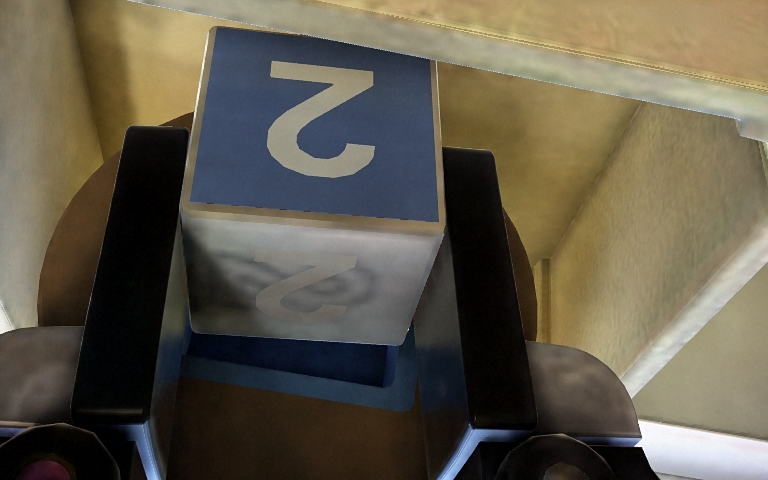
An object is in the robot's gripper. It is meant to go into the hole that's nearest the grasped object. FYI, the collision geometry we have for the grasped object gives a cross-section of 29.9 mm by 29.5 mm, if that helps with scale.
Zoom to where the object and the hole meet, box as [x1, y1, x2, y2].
[30, 10, 500, 480]
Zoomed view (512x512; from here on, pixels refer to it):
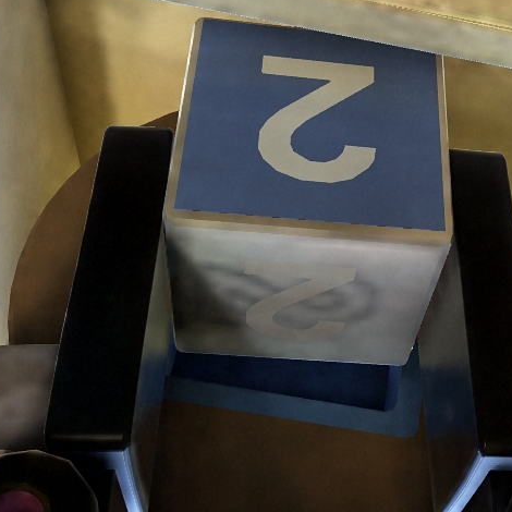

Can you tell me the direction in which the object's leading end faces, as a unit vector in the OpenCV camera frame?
[-0.15, 0.55, 0.82]

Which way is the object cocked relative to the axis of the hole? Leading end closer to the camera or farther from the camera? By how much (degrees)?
1 degree farther

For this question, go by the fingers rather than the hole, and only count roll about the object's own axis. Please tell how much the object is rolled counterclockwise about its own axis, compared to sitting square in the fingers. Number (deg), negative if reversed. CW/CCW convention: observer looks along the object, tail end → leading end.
-2

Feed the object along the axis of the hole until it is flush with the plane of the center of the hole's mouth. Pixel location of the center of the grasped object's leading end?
[297, 274]

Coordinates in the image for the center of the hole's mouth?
[293, 288]

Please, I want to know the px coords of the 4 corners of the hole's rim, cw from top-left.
[203, 178], [419, 217], [396, 413], [144, 371]

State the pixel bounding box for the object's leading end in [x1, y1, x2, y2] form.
[173, 171, 407, 370]

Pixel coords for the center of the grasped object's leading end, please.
[297, 265]

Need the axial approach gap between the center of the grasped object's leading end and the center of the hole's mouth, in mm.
2.1

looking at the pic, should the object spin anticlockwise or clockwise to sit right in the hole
clockwise

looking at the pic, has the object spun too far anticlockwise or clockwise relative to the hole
anticlockwise

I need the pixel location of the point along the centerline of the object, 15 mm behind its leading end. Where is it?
[306, 200]
